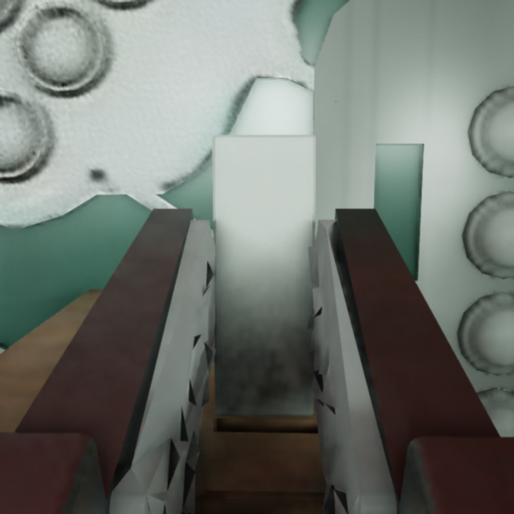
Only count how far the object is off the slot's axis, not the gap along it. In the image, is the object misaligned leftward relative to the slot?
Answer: Yes

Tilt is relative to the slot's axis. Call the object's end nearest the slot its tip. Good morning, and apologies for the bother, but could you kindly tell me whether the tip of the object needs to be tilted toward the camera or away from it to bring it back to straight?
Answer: Away
